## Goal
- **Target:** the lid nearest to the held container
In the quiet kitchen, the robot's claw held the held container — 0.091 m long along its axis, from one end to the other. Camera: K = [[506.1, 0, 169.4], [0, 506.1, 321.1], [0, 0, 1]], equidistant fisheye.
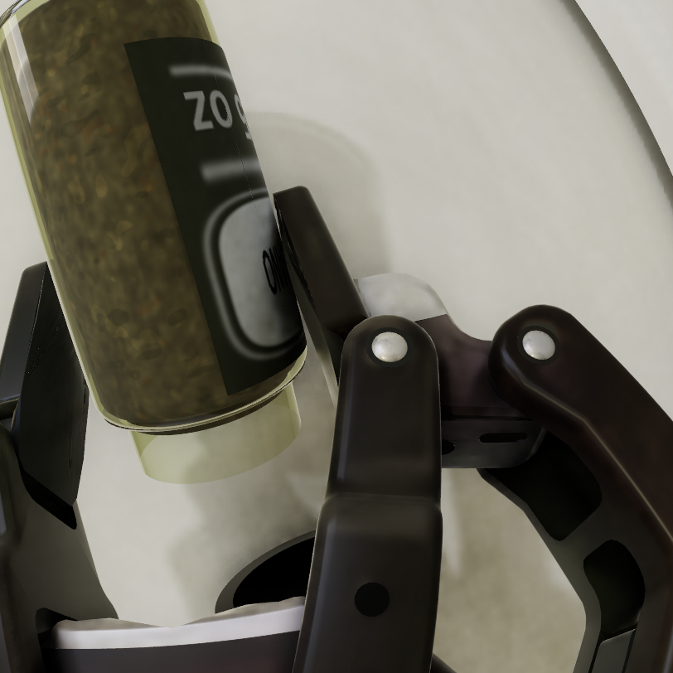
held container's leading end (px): (219, 438)
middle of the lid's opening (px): (303, 572)
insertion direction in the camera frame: [0.42, 0.90, -0.10]
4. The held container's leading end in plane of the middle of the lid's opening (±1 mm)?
no
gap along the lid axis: 37.8 mm
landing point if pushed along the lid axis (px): (288, 586)
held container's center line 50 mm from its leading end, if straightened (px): (119, 225)
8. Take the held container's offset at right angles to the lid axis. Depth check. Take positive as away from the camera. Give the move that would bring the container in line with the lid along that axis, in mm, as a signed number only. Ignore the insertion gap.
+3.1
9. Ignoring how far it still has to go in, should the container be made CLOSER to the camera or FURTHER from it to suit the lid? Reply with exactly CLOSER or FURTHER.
FURTHER
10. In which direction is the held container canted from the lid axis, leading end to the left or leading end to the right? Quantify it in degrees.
left, 9°
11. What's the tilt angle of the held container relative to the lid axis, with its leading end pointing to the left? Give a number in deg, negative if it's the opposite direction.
9
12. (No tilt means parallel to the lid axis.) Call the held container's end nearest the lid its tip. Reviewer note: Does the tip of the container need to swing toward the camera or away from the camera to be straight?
The tip needs to swing 15° toward the camera.
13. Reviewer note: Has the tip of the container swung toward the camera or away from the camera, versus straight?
The tip has swung 15° away from the camera.
